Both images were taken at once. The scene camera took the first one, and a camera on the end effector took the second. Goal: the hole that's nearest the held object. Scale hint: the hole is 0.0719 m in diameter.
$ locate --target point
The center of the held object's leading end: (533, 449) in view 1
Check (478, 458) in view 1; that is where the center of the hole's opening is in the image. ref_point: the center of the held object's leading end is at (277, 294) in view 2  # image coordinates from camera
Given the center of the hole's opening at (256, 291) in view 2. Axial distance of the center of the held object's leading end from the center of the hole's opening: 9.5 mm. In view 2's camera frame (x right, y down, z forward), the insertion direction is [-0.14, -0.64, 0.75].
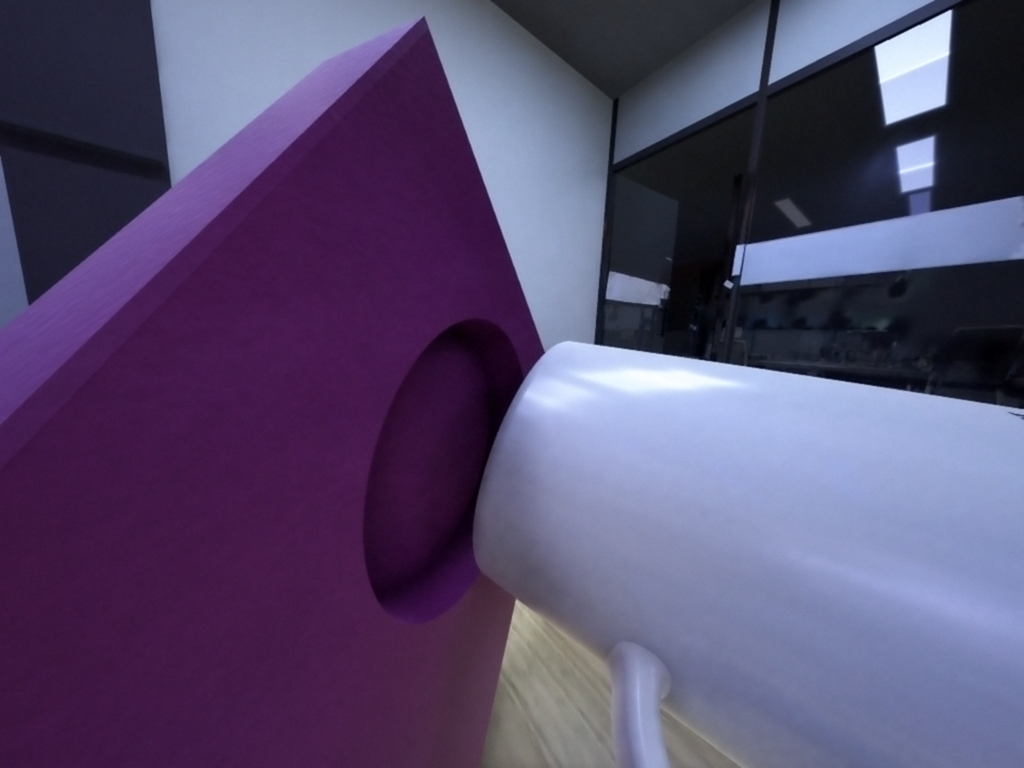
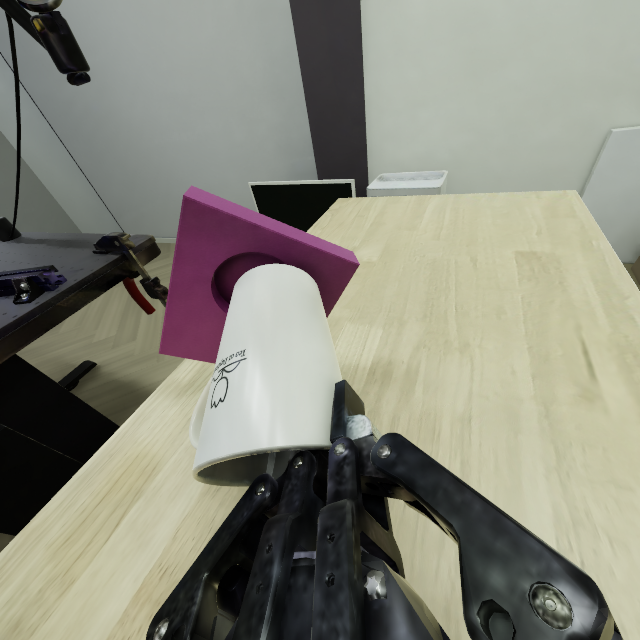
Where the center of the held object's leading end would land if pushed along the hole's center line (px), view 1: (505, 444)
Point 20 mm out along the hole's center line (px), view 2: (255, 305)
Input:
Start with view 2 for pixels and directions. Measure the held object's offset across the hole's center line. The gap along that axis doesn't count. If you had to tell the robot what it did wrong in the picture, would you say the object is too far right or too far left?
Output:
I'd say it's too far right.
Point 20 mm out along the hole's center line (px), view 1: (552, 473)
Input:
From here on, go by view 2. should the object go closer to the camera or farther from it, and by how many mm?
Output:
farther from the camera, 3.9 mm
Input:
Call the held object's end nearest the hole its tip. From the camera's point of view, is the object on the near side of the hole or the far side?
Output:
The near side.
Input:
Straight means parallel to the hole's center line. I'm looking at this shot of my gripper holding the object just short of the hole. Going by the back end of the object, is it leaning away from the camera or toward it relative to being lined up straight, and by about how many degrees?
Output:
Away from the camera, 11°
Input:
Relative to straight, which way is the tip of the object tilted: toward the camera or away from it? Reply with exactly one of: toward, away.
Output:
toward
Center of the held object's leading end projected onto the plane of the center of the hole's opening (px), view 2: (277, 288)
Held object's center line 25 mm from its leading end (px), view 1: (616, 483)
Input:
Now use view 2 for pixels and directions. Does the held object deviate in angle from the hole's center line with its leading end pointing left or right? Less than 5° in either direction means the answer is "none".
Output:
none
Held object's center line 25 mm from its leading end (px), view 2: (277, 318)
